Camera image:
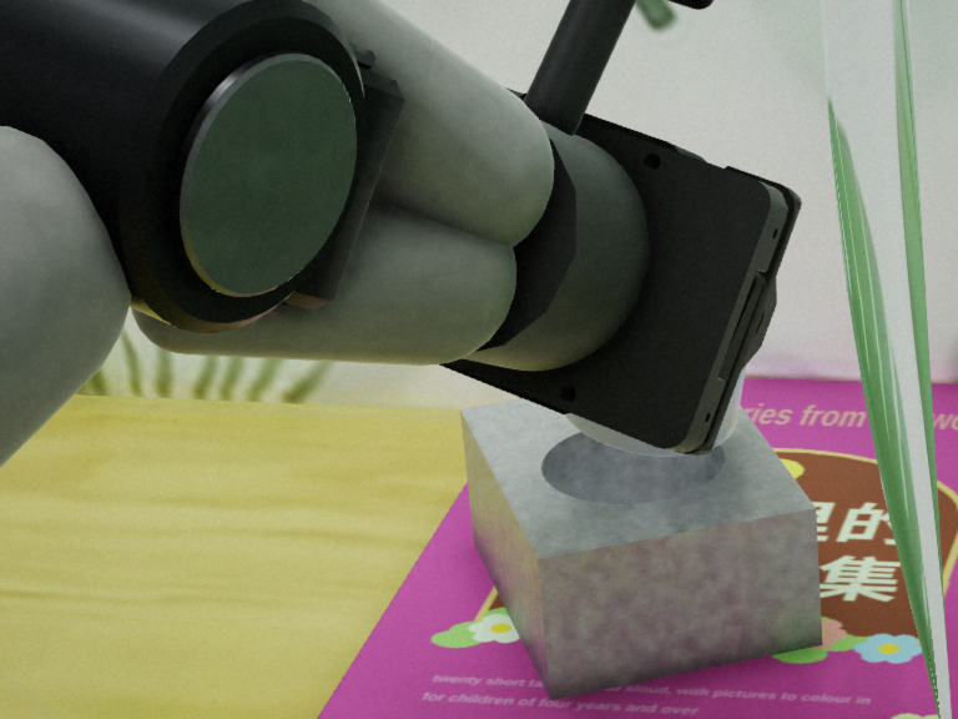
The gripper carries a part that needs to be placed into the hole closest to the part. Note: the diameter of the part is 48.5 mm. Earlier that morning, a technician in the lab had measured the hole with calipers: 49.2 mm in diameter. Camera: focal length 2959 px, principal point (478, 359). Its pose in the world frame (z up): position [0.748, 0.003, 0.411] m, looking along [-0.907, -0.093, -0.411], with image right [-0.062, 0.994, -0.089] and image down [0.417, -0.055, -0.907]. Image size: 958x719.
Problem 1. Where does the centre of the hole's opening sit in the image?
(633, 461)
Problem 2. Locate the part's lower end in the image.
(646, 411)
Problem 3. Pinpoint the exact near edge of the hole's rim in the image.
(635, 503)
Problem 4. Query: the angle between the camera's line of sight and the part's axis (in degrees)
60°
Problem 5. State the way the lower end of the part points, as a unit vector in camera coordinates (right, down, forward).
[-0.12, 0.87, 0.49]
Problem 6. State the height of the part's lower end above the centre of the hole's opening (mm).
12 mm
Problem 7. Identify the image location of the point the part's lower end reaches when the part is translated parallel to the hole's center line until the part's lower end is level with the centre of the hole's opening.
(648, 450)
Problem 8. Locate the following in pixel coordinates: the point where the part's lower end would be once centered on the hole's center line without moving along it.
(630, 422)
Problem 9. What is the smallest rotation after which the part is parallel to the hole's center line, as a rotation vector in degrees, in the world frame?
[12, -4, 0]
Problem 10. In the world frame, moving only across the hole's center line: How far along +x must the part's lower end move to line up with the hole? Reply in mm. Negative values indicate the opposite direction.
6
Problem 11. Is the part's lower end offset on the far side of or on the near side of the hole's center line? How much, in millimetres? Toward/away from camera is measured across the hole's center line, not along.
far side, 6 mm
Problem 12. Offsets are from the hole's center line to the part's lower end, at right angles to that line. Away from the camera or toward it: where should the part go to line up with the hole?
Toward it
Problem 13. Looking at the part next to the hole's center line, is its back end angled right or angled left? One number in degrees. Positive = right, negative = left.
12
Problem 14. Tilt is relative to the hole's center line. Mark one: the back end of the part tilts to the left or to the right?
right
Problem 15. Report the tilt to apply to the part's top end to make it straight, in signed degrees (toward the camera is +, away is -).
-5°
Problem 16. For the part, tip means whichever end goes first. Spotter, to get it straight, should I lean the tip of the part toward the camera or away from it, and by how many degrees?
Toward the camera, 5°
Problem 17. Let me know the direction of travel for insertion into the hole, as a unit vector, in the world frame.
[0.00, 0.00, -1.00]
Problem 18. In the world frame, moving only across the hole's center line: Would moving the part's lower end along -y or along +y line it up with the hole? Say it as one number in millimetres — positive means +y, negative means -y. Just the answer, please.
-4
